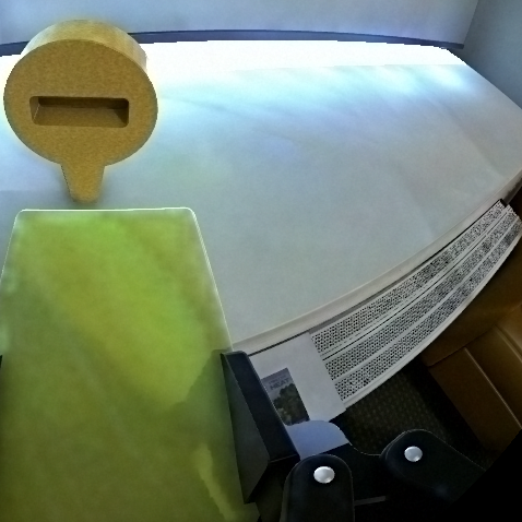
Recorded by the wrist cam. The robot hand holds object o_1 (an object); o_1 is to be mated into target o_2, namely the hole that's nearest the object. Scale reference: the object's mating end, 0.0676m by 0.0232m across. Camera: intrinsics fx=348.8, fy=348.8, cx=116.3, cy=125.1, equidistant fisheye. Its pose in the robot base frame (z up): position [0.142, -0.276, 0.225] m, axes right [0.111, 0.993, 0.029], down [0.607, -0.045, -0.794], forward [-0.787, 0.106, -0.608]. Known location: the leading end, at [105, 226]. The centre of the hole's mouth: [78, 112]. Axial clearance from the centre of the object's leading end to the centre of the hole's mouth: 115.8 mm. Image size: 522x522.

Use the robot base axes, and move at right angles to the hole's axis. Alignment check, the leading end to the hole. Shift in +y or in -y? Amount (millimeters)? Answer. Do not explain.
-y, 24.5 mm
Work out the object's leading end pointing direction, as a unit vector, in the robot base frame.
[-0.99, 0.07, -0.14]
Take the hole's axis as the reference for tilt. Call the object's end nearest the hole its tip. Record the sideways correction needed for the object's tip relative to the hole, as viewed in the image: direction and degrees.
Right, 3°
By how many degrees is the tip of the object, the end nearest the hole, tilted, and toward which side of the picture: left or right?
3° to the left
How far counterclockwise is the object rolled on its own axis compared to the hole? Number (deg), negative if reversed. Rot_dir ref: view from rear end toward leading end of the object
0
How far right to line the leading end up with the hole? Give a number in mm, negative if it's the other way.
-21.0
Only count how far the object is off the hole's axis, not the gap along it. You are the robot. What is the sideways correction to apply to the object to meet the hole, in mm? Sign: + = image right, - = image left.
-21.0 mm
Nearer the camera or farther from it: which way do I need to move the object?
Farther from it.
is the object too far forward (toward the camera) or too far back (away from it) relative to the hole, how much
too far forward, 31.5 mm
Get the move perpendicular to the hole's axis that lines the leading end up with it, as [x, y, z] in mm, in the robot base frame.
[-3.5, -24.5, -28.6]
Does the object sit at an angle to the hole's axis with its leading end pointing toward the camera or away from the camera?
away
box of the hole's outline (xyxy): [28, 95, 129, 127]
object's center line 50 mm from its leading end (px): [108, 343]
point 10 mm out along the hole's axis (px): [77, 120]
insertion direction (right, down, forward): [0.03, -0.61, 0.79]
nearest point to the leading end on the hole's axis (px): [51, 258]
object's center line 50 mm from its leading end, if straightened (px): [97, 350]
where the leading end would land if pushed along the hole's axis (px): [115, 77]
